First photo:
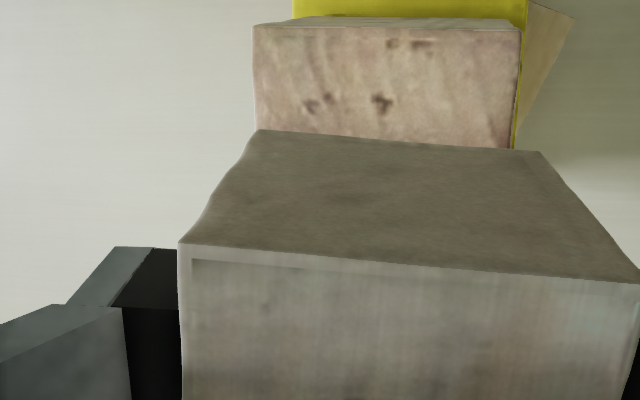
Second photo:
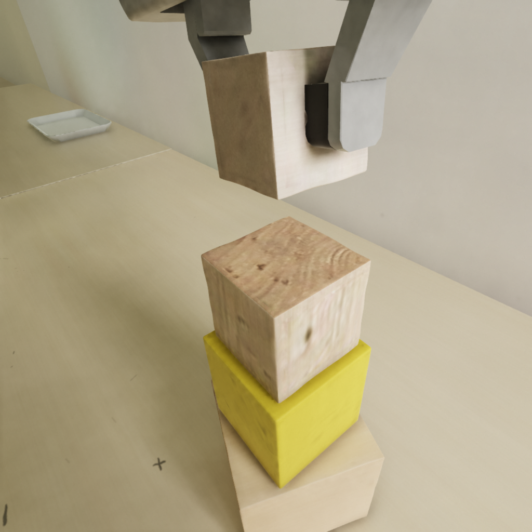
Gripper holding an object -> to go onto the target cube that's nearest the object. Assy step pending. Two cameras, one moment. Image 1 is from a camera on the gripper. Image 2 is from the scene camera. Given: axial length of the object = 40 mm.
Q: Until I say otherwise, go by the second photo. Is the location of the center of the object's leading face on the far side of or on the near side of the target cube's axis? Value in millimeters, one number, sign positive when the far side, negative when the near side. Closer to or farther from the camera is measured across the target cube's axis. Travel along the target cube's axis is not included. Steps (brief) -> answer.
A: The second photo: leading end at [290, 175], target cube at [283, 256]
The first photo: leading end at [383, 266], target cube at [376, 160]
Let g be the gap along the axis, d the offset away from the second photo's camera, and s the offset to the right in the second photo
s ≈ 3.2 mm
In the second photo it looks 30.5 mm out along the axis: 0.82 g + 0.58 d - 0.01 s = 30.5
In the first photo it looks 8.4 mm across the axis (right is positive): 0.97 d - 0.25 s = 8.4
Solving: g = 30.5 mm, d = 9.5 mm
So: 9.5
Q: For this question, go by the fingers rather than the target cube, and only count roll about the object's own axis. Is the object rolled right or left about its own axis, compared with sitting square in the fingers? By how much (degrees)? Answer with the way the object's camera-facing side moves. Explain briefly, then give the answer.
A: Across its leading end, its midline runs from [245, 188] to [330, 164]
Square in the fingers, that would run from [246, 188] to [328, 163]
So it's rolled about 3° left
So: Left, 3 deg
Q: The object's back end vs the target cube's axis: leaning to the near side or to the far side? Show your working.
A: Leading end at [290, 175]
30 mm back along its center line: [285, 86]
If it were straight, that would be at [289, 88]
The difference has a component of 2.4 px to the far side
At about 0.61 px/mm, that's 2.4 / 0.61 = 3.9 mm
Its back end leans asin(3.9 / 30) = 7° that way, so its leading end points to the near side
So: Far side
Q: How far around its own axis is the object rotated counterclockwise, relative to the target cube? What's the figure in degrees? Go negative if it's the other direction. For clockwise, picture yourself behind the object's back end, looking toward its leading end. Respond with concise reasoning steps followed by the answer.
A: Across its leading end, its midline runs from [245, 188] to [330, 164]
Matched to the target cube, that would run from [247, 188] to [327, 163]
So it's rolled about 4° clockwise
So: -4
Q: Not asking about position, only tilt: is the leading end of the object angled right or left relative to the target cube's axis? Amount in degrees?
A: Right, 3 deg
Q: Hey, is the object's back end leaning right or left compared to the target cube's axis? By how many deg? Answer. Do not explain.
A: Left, 3 deg
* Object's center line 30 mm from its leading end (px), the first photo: [386, 389]
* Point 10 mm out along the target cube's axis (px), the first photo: [369, 174]
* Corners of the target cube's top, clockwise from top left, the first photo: [249, 23], [524, 28], [499, 291], [255, 269]
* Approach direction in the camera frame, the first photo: [0.21, -0.30, 0.93]
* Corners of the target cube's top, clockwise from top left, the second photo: [199, 254], [289, 214], [372, 259], [274, 318]
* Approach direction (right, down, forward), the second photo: [0.05, 0.80, 0.60]
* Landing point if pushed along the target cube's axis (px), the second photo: [290, 243]
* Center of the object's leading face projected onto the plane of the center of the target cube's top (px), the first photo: [402, 205]
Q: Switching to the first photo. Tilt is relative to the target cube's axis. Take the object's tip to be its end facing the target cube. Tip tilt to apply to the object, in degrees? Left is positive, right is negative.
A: -8°
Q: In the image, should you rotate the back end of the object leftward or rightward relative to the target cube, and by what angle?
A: Leftward, 8°
